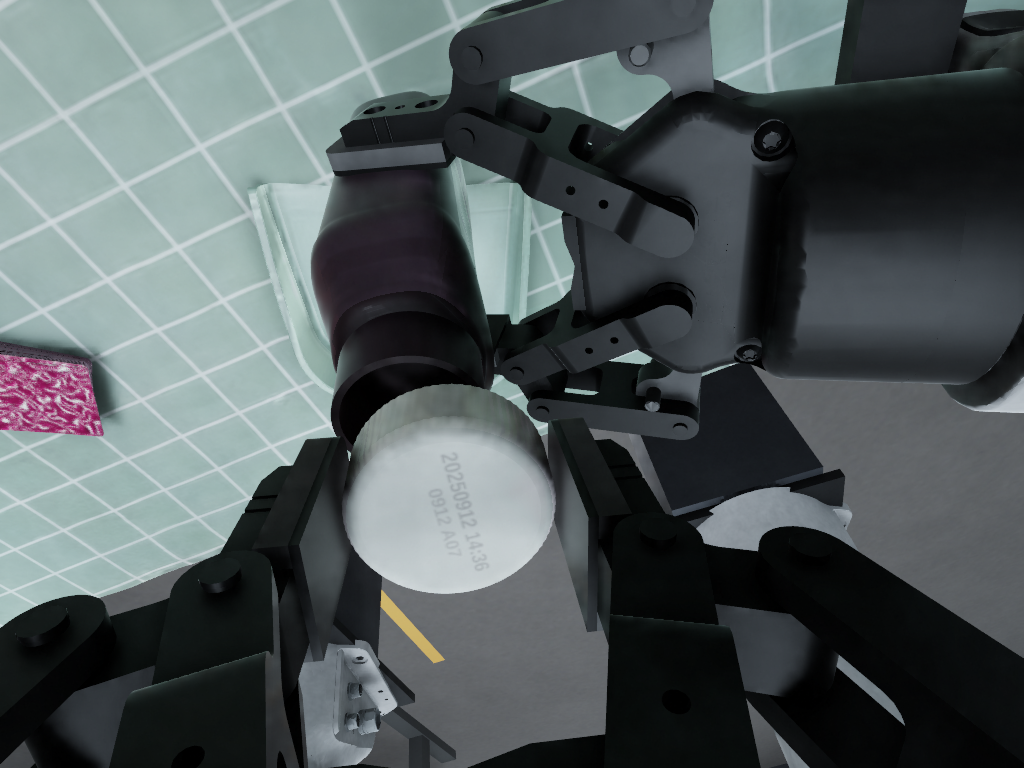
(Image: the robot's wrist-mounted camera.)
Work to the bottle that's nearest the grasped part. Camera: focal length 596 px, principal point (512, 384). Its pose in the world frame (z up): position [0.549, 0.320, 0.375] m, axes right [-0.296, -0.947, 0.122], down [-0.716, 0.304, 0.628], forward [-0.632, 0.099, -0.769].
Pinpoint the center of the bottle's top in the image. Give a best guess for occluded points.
(410, 418)
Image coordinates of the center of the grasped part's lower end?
(449, 470)
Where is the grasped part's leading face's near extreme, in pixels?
(449, 382)
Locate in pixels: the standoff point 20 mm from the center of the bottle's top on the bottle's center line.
(409, 486)
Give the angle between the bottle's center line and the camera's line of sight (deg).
42
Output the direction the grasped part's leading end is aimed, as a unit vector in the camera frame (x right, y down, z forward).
[-0.11, -0.44, 0.89]
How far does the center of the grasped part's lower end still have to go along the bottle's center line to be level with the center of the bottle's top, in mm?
12.9 mm
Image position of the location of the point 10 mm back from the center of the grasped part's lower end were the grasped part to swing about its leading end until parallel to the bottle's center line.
(451, 507)
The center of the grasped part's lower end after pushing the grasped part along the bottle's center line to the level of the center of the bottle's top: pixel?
(447, 428)
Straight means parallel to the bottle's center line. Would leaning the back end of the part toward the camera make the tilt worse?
Yes
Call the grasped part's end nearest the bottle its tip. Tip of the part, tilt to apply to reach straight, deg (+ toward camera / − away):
13°
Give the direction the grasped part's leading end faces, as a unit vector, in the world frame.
[-0.22, 0.06, -0.97]
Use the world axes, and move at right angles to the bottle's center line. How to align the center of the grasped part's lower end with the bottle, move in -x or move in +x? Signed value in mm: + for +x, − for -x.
6.2
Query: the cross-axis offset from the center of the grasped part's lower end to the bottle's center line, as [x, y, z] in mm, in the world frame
[6.2, 6.4, 0.0]
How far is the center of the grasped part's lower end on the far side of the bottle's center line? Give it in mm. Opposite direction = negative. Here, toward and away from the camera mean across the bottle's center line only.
3.5
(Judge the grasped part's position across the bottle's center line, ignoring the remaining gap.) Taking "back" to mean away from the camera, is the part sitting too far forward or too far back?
too far back
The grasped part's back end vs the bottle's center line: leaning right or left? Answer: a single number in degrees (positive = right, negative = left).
-1
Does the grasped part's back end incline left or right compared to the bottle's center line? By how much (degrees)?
1° left
